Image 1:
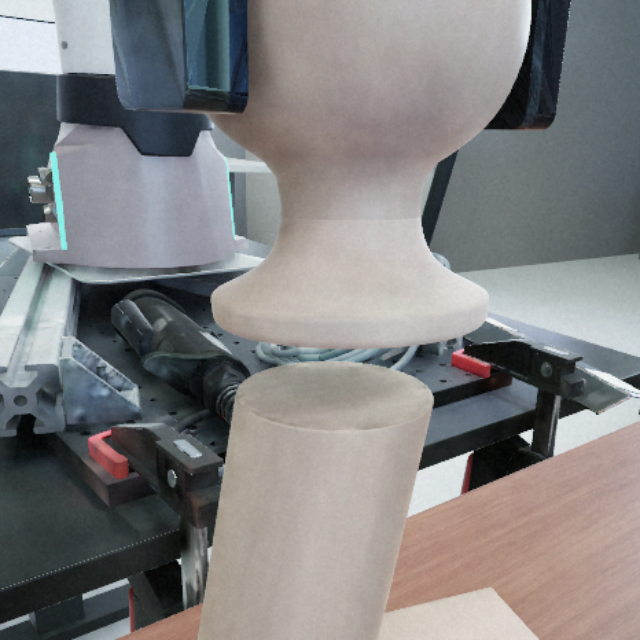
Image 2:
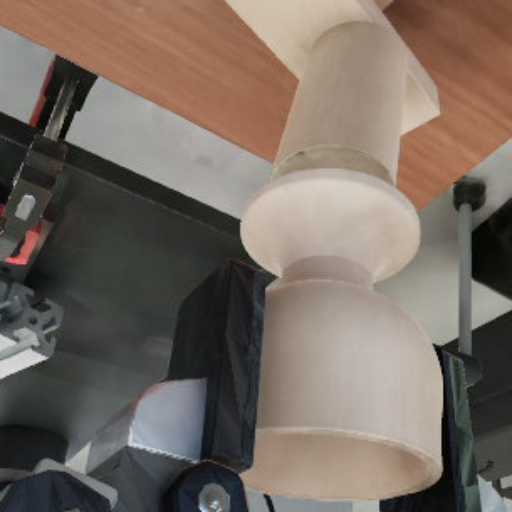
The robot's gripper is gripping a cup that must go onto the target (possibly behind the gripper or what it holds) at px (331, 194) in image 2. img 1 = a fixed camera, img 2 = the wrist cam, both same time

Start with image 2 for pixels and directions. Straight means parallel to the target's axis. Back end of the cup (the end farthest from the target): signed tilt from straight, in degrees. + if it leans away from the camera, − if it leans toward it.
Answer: 3°

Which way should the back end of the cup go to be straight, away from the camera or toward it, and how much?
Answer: Toward the camera, 3 degrees.

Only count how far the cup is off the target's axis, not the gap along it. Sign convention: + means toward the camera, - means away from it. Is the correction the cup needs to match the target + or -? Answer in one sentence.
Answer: The correction is -.

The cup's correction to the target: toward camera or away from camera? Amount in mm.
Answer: Away from camera, 2.2 mm.

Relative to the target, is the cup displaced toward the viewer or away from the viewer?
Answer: Toward the viewer

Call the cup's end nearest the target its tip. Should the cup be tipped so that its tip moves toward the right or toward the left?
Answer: Its tip should move toward the left.

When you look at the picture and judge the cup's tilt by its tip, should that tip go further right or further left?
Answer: The tip should go further left.
